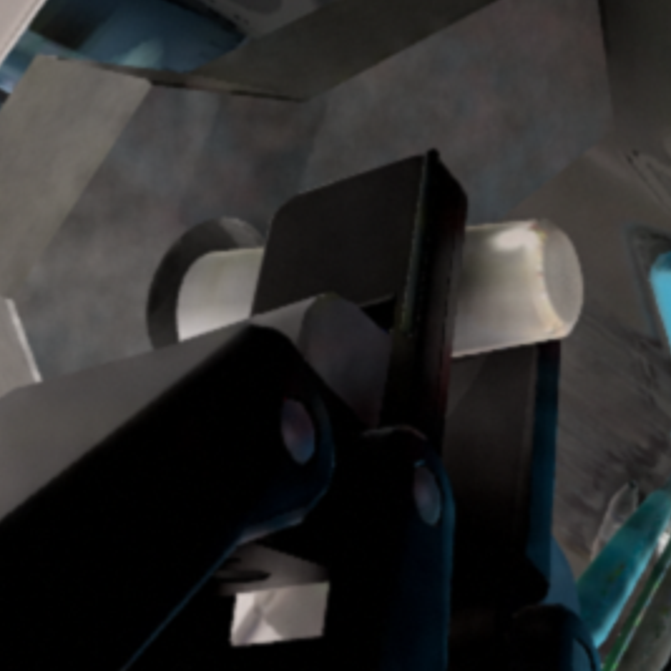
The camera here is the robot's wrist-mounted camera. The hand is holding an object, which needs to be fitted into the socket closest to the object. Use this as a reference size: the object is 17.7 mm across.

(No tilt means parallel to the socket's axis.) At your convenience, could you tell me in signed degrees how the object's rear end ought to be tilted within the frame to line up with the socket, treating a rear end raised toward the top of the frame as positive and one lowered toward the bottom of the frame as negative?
-24°
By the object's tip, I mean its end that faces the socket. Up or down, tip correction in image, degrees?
Up 24°
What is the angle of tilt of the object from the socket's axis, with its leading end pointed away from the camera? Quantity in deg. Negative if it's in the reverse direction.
-6
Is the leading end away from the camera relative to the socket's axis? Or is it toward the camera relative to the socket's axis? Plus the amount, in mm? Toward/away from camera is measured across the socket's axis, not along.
Toward, 1.1 mm
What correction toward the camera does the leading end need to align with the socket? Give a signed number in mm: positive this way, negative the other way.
-1.1
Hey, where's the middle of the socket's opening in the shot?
(213, 298)
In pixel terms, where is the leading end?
(220, 324)
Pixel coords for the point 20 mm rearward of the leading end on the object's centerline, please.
(359, 305)
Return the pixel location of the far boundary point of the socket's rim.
(267, 322)
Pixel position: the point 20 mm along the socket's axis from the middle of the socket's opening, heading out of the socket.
(322, 343)
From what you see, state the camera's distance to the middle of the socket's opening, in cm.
17.6 cm
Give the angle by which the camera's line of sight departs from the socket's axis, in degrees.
43 degrees
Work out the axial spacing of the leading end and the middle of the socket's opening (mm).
4.2 mm
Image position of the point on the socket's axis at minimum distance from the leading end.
(234, 307)
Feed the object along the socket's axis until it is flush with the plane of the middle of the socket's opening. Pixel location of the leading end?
(199, 315)
